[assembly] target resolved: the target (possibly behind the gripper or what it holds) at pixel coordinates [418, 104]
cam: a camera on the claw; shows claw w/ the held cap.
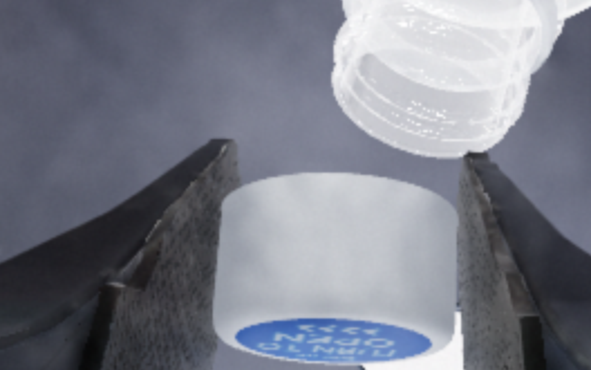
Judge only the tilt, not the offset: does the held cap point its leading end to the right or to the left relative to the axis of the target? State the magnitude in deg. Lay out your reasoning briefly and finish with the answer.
Leading end at (339, 216)
10 mm back along its center line: (336, 291)
If it were straight, that would be at (316, 282)
The difference has a component of 21.1 px to the right
At about 7.92 px/mm, that's 21.1 / 7.92 = 2.7 mm
Its back end leans asin(2.7 / 10) = 16° that way, so its leading end points to the left
=> left, 16 deg

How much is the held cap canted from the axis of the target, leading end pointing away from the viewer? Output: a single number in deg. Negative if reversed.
-9

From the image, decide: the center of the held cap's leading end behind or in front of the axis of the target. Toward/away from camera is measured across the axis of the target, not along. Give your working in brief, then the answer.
Leading end at (339, 216), target at (418, 104)
Gap along the axis ≈ 16.3 mm
Pushed straight on, it lands at (372, 120)
Its miss has a component of 29.0 px away from the viewer
Scale that way ≈ 4.22 px/mm
Offset = 29.0 / 4.22 = 6.9 mm
=> behind
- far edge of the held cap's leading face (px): (325, 251)
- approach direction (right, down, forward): [0.27, -0.77, 0.58]
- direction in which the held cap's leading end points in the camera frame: [0.03, -0.90, 0.44]
